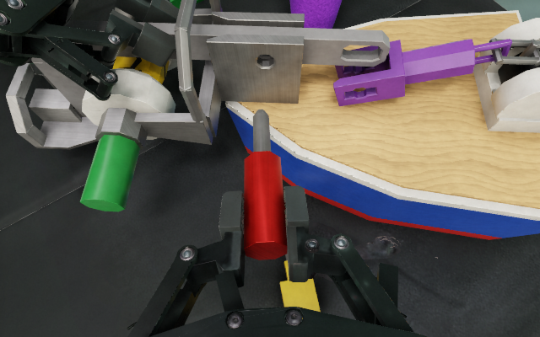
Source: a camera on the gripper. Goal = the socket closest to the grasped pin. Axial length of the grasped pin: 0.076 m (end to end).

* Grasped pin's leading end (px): (260, 111)
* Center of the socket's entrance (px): (265, 61)
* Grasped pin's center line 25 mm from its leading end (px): (262, 148)
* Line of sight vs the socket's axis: 48°
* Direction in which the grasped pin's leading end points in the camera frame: [-0.04, -0.79, 0.61]
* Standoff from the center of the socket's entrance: 0.031 m
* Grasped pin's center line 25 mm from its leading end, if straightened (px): (256, 155)
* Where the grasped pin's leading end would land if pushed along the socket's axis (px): (265, 64)
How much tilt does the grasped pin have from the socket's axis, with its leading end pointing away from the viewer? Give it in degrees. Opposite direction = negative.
14
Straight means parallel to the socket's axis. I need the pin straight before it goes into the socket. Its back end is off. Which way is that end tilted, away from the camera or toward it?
Toward the camera.
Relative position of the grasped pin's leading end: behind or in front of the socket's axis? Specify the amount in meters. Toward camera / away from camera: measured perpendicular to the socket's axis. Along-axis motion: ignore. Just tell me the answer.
0.002 m behind
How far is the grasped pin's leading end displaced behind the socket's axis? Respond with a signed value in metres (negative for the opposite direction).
0.002
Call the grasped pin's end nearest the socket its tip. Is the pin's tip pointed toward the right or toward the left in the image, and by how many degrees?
Toward the left, 5°
